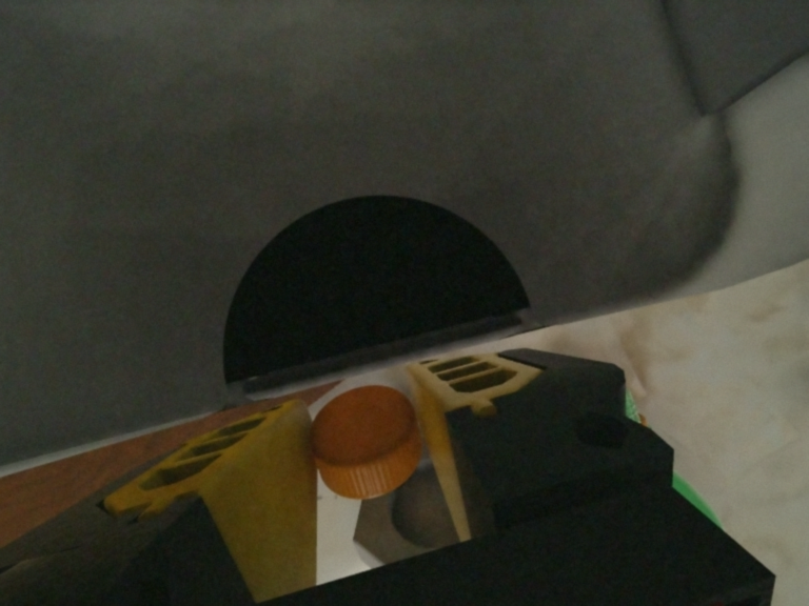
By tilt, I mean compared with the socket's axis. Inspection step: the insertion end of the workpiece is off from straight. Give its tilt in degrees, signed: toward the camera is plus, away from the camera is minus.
4°
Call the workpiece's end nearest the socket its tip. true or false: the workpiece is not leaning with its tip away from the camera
true
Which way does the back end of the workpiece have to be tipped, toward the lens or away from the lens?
Toward the lens
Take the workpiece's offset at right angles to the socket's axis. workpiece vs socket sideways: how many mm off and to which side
15.0 mm, left
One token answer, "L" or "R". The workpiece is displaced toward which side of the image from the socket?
L
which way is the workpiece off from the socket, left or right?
left
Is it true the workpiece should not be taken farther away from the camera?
No
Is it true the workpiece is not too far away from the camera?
Yes
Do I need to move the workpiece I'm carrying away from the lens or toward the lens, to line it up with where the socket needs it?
I need to move it away from the lens.
